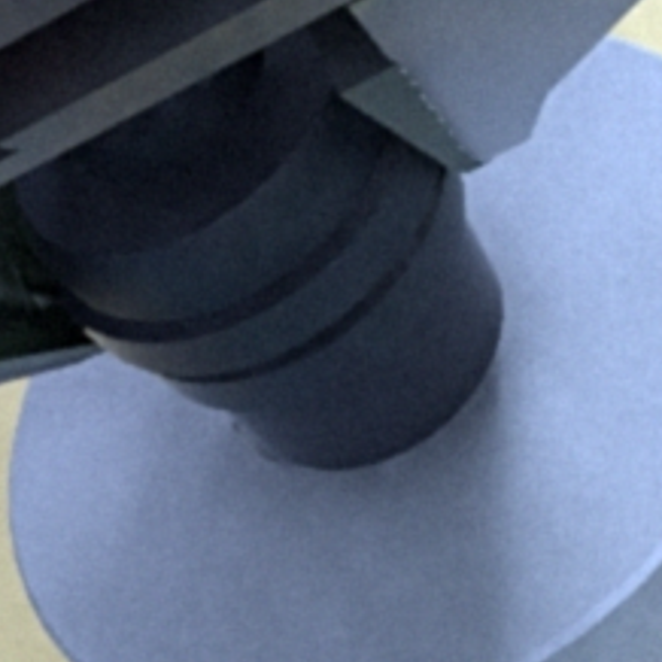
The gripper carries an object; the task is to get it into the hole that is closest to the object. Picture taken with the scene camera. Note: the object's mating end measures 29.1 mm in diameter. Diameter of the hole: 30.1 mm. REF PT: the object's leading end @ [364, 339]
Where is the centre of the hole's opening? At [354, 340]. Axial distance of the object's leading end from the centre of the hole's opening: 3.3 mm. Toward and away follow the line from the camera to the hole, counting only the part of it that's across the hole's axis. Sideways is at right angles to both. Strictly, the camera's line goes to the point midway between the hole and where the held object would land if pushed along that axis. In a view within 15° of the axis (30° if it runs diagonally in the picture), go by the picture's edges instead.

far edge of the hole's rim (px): [294, 260]
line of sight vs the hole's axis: 46°
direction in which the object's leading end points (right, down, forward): [0.43, 0.43, 0.79]
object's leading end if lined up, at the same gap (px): [340, 321]
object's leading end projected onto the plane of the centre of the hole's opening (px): [378, 358]
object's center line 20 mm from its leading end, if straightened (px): [266, 207]
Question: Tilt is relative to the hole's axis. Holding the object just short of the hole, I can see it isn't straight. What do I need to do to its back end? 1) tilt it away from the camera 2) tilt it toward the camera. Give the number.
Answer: 1
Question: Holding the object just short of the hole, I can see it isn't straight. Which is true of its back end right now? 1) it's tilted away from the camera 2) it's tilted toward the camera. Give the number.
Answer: 2
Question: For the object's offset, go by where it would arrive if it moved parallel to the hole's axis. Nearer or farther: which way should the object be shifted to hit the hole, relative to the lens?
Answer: Farther
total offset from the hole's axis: 4.2 mm
